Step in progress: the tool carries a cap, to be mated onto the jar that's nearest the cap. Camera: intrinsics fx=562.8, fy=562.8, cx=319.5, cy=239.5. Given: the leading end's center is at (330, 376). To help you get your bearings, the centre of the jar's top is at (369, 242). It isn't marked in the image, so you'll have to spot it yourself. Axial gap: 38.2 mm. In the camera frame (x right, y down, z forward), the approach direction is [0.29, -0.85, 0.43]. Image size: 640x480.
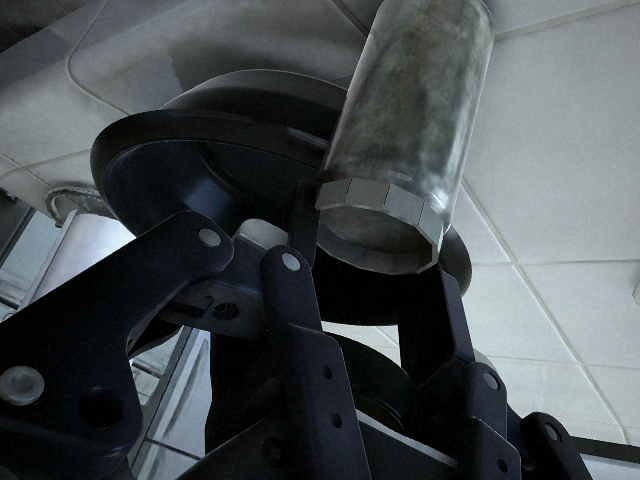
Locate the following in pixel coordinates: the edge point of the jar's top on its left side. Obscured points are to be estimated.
(303, 222)
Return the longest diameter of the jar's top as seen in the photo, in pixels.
139 px
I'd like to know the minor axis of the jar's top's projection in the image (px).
62 px
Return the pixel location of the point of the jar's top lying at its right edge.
(437, 261)
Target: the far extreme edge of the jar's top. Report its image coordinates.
(361, 269)
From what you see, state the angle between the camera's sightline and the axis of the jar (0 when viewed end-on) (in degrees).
63°
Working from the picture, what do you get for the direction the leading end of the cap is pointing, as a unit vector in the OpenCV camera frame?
[0.29, -0.74, 0.60]
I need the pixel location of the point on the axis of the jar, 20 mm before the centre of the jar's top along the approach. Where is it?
(350, 307)
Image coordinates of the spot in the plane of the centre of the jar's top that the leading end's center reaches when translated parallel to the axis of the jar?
(368, 246)
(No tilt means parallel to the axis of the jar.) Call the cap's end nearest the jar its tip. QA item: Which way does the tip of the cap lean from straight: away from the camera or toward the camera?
The tip leans 12° away from the camera.
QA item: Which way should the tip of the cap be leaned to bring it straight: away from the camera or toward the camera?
The tip should be leaned 12° toward the camera.
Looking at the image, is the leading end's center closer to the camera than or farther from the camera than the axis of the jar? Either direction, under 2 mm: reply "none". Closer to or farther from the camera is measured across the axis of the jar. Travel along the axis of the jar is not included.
Farther
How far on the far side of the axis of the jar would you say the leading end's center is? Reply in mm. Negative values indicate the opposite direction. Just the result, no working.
3.0
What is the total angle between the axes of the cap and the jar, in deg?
12°
